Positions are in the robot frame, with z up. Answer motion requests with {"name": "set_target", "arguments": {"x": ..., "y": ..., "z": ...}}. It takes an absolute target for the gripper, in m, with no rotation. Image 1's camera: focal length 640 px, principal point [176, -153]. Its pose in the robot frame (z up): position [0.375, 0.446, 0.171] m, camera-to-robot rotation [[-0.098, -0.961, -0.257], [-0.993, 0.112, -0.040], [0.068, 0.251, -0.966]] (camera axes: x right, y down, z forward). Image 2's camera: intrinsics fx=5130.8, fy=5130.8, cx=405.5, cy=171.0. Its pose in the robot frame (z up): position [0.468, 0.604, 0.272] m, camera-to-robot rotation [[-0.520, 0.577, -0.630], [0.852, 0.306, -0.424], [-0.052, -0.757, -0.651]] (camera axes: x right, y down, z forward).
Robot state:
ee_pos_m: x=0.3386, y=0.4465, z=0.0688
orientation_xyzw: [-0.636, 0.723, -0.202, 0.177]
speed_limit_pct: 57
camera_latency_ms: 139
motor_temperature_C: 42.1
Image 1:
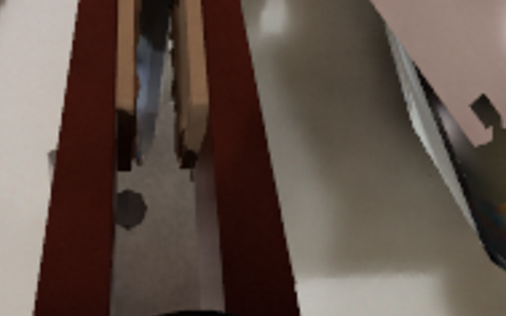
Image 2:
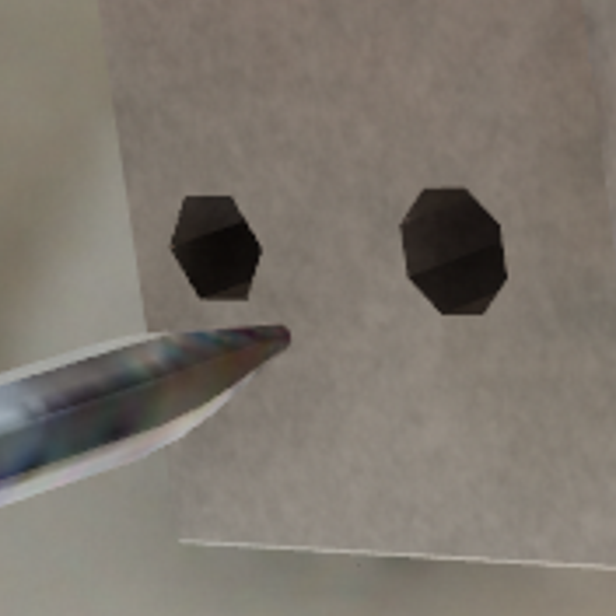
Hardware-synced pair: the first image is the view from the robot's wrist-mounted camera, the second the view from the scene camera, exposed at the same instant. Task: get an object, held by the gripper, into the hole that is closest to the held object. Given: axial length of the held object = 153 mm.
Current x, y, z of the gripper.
x=0.3386, y=0.4465, z=0.0688
